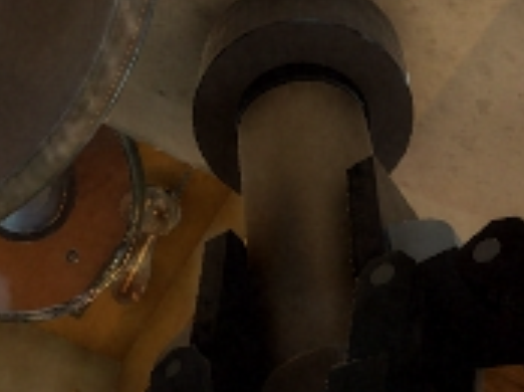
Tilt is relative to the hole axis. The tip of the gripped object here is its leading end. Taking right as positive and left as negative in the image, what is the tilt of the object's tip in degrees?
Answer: -6°
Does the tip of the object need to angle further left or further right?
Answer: Further right
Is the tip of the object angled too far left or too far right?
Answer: Too far left
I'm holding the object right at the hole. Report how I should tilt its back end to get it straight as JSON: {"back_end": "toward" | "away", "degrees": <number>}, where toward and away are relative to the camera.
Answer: {"back_end": "toward", "degrees": 10}
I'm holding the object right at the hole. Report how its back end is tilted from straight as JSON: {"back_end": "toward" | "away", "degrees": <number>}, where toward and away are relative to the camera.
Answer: {"back_end": "away", "degrees": 10}
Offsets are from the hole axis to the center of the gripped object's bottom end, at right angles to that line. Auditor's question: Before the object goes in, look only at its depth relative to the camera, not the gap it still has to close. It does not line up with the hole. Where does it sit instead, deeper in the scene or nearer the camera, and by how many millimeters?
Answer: Nearer the camera, 2 mm
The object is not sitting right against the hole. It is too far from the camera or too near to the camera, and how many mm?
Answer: Too near to the camera, by 2 mm.
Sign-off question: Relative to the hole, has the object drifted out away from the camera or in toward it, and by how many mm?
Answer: In toward the camera, 2 mm
